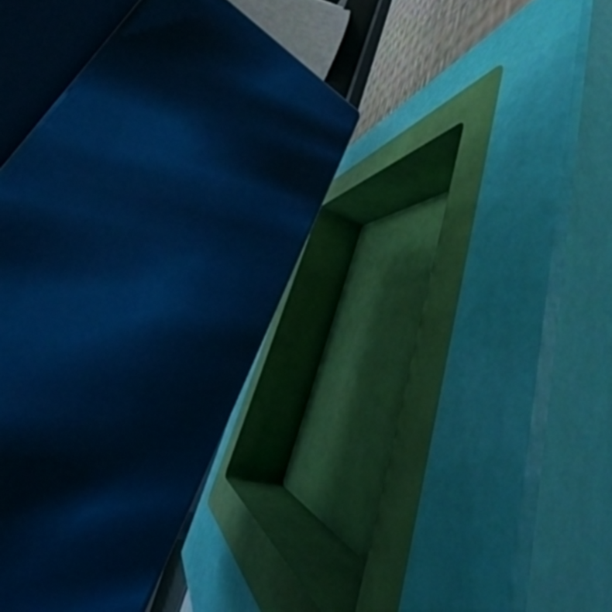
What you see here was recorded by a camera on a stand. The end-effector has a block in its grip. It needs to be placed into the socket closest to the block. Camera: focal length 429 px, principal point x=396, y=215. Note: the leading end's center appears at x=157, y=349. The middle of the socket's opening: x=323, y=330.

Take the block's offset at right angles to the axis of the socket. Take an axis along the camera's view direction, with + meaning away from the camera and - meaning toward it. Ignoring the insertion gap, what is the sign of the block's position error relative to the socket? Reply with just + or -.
-
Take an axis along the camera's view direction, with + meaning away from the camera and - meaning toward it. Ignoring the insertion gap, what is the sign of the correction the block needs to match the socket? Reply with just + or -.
+
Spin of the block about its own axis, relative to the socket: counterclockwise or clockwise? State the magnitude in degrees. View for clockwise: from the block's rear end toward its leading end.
0°
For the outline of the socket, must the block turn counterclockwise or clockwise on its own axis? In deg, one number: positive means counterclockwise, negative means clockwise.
0
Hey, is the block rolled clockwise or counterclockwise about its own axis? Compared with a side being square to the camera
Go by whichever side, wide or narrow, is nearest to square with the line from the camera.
clockwise
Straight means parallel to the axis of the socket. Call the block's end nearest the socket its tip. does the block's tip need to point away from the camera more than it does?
no
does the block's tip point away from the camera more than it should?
yes
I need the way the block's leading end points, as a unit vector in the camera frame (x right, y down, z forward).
[0.69, 0.49, 0.54]
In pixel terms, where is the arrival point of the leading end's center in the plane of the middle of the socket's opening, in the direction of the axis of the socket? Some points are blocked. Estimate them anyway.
x=324, y=390
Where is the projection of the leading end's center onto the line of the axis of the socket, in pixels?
x=181, y=286
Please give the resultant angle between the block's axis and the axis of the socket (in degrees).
12°
